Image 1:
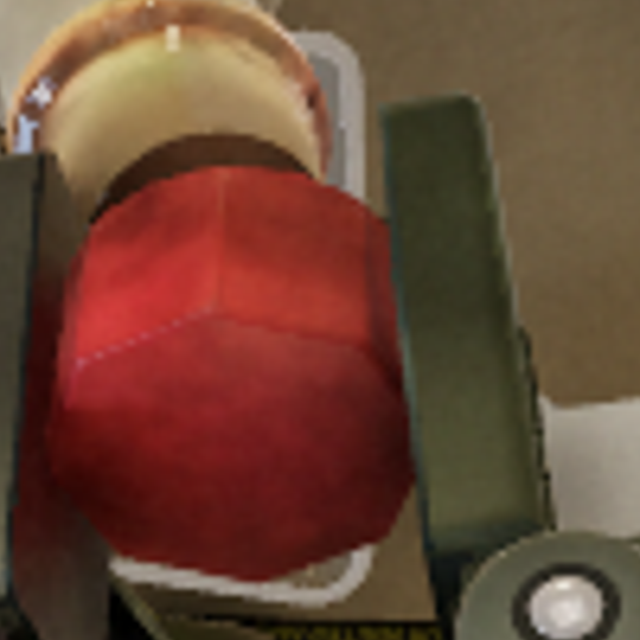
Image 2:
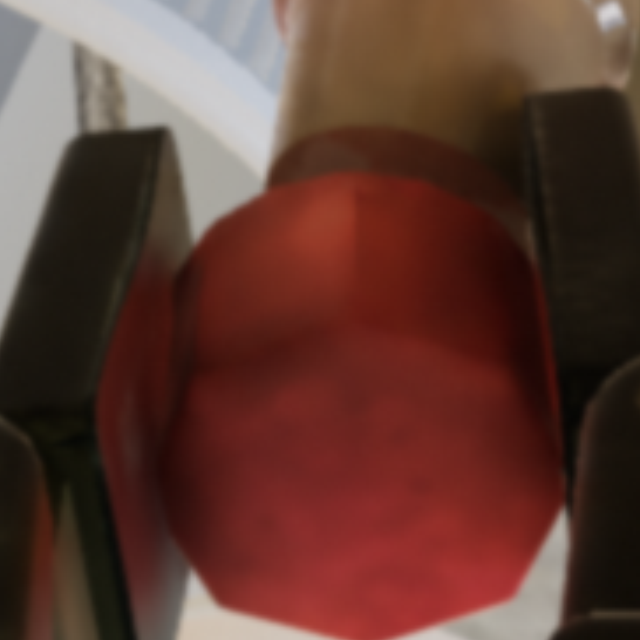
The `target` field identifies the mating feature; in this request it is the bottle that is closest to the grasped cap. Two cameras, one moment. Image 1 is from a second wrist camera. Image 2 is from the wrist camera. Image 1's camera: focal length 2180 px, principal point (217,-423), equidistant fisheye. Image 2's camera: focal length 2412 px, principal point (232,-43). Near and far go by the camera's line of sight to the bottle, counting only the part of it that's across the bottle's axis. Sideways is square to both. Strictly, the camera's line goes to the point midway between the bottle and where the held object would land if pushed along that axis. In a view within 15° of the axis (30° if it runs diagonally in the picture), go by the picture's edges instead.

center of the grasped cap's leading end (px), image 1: (242,307)
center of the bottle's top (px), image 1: (210,246)
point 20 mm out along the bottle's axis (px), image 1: (264,374)
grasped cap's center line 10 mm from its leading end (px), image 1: (239,408)
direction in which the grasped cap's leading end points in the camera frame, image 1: [0.03, -0.38, 0.93]
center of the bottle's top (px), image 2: (397,221)
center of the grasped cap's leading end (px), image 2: (357,332)
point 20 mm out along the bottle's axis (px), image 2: (327,474)
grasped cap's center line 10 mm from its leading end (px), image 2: (357,440)
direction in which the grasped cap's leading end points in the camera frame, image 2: [0.04, -0.50, 0.86]
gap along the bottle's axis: 9.6 mm
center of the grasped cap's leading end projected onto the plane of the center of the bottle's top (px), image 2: (390,216)
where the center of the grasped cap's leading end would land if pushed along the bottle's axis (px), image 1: (217,249)
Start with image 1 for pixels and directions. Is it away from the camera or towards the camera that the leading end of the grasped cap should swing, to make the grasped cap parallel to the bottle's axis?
away
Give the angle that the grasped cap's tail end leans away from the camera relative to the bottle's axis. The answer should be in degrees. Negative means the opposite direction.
10
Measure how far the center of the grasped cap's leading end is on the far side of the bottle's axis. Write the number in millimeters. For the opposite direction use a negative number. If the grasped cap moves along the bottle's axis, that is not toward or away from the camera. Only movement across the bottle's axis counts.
0.5
